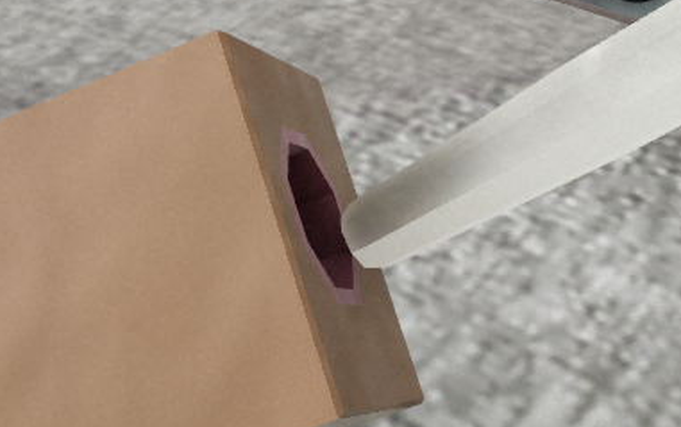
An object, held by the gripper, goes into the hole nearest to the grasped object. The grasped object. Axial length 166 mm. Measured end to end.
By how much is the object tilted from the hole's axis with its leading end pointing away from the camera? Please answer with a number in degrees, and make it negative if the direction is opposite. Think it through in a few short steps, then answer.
If it were straight, the object would be seen about 76° from end-on
It's seen about 70° from end-on
Its back end leans 76 - 70 = 6° towards the camera, so its leading end points away from the camera
=> 6

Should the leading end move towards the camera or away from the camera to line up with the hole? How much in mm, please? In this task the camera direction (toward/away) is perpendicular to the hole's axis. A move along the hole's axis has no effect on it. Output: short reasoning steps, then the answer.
Leading end at (357, 242), hole at (321, 215)
Gap along the axis ≈ 1.7 mm
Pushed straight in, it lands at (342, 247)
Its miss has a component of 8.5 px away from the camera
Scale that way ≈ 2.61 px/mm
Offset = 8.5 / 2.61 = 3.3 mm
=> Towards, 3.3 mm

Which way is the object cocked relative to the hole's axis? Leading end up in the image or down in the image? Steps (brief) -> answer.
Leading end at (357, 242)
30 mm back along its center line: (620, 94)
If it were straight, that would be at (645, 135)
The difference has a component of 47.1 px up in the image
At about 10.77 px/mm, that's 47.1 / 10.77 = 4.4 mm
Its back end leans asin(4.4 / 30) = 8° that way, so its leading end points down in the image
=> Down

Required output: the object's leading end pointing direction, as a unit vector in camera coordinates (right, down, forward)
[-0.80, 0.51, 0.30]
